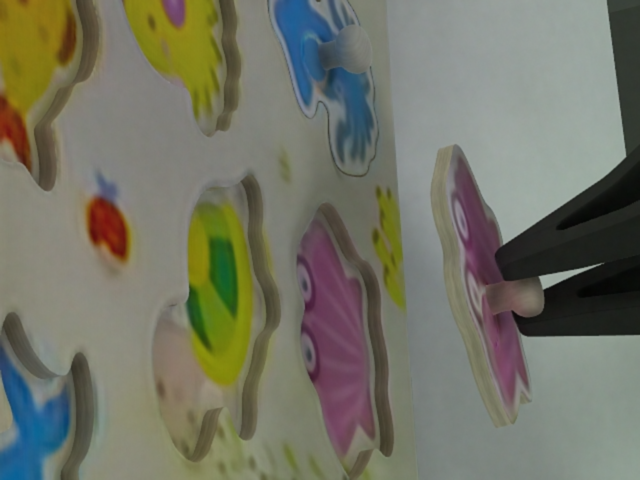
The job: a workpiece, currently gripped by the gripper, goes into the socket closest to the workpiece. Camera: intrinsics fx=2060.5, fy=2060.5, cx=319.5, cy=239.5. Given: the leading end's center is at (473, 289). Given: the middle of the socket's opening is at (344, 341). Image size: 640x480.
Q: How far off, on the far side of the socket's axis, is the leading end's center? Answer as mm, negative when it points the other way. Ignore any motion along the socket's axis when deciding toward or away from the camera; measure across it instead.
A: -8.0
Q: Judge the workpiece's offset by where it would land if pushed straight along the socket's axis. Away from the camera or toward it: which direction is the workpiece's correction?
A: Away from the camera.
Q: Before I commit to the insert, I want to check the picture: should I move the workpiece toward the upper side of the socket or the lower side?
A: Move it toward the lower side in the picture.
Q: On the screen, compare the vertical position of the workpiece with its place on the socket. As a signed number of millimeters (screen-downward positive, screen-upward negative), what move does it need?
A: +5.7 mm
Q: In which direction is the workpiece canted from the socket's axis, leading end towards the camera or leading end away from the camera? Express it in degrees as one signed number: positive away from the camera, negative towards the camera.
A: -5
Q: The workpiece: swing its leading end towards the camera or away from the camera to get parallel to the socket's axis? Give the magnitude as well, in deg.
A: 5 deg away
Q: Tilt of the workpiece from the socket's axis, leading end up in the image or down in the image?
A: Down
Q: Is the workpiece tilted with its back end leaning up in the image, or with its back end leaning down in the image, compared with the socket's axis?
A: Up
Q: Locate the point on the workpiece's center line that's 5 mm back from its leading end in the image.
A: (494, 284)
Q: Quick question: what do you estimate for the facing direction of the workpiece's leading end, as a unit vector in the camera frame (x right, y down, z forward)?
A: [-0.93, 0.25, 0.27]
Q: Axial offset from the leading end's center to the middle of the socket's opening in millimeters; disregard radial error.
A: 35.9 mm
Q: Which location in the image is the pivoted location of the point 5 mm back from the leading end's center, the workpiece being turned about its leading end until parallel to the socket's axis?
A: (494, 285)
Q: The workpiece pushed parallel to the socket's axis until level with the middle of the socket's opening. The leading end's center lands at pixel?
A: (327, 319)
